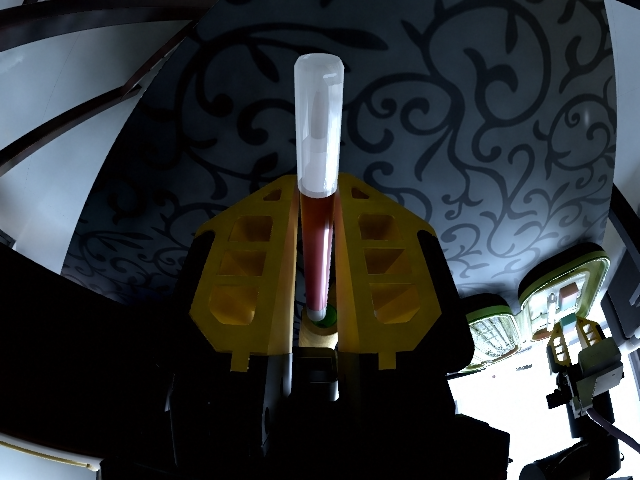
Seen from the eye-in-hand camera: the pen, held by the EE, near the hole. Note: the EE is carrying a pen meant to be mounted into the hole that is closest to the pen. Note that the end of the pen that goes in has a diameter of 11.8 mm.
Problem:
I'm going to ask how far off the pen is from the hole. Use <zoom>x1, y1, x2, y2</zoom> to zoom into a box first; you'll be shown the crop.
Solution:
<zoom>270, 250, 370, 350</zoom>
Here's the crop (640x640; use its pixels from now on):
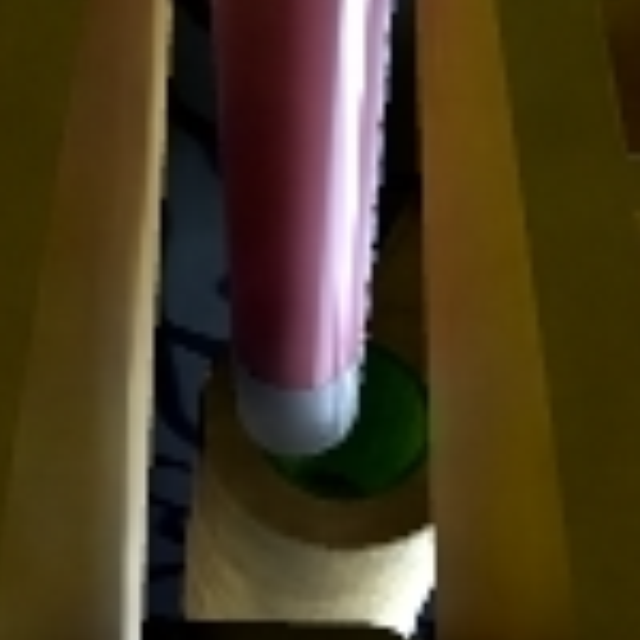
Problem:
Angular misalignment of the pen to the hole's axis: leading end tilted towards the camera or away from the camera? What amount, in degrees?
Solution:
Away, 1 degree
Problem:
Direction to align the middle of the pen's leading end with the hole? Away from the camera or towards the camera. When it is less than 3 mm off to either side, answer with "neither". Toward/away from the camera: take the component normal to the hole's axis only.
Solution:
neither
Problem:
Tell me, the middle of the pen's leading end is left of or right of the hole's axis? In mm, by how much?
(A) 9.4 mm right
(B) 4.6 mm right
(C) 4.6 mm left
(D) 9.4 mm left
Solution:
C
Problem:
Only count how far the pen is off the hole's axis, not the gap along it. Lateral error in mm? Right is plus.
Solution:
-4.6 mm
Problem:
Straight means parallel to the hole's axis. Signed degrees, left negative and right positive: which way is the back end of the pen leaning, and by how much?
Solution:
-4°
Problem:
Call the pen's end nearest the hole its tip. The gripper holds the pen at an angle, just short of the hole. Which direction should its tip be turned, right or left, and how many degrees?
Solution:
Left, 4 degrees
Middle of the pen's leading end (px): (296, 406)
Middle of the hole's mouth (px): (344, 416)
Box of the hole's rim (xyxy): [264, 345, 425, 491]
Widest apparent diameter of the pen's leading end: 120 px
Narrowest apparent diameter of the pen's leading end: 107 px
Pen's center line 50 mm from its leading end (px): (299, 117)
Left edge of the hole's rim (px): (264, 399)
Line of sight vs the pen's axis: 24 degrees
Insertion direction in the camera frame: [-0.09, 0.63, 0.77]
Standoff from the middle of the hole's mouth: 2.1 mm
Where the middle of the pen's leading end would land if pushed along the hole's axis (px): (294, 415)
